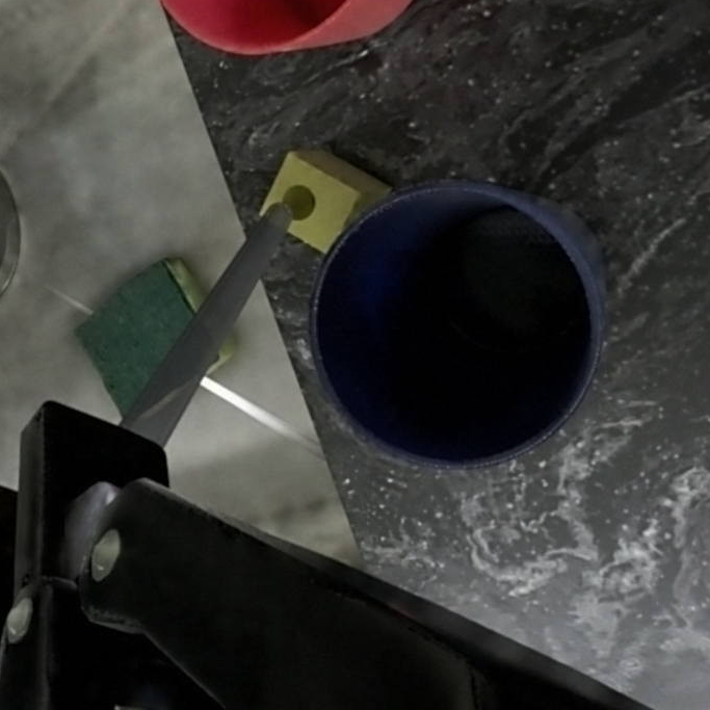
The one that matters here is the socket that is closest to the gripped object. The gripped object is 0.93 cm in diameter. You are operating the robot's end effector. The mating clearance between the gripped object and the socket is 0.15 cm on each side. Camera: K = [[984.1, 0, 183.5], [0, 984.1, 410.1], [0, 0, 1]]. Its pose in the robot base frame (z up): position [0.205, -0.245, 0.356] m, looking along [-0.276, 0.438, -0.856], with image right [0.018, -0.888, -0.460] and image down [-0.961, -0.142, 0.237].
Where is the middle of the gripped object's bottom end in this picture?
[279, 215]
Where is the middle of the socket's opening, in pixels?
[298, 202]
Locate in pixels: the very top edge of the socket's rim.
[295, 185]
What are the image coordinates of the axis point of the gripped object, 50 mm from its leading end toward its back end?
[255, 254]
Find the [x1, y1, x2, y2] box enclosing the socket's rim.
[282, 184, 315, 220]
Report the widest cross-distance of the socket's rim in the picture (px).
36 px
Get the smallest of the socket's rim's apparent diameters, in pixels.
33 px
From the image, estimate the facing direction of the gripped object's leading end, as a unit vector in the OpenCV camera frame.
[0.23, -0.40, 0.89]
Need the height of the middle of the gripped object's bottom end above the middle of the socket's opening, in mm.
10.3 mm
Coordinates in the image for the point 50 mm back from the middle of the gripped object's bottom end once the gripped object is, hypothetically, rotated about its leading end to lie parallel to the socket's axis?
[215, 227]
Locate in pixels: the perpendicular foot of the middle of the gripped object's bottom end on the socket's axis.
[287, 204]
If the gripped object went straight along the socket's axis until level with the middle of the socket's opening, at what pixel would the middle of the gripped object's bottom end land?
[290, 213]
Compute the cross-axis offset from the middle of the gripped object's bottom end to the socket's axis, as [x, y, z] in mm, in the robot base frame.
[3.9, -2.8, 0.0]
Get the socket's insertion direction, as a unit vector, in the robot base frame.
[0.00, 0.00, -1.00]
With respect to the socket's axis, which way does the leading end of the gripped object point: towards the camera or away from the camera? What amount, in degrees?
away, 12.3°
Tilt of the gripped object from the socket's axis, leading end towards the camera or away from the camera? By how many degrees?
away, 12.3°
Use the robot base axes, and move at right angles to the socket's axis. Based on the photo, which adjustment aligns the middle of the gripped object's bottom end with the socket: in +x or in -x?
+x
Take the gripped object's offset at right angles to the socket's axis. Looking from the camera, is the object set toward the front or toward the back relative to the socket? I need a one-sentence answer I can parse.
It is set toward the back.
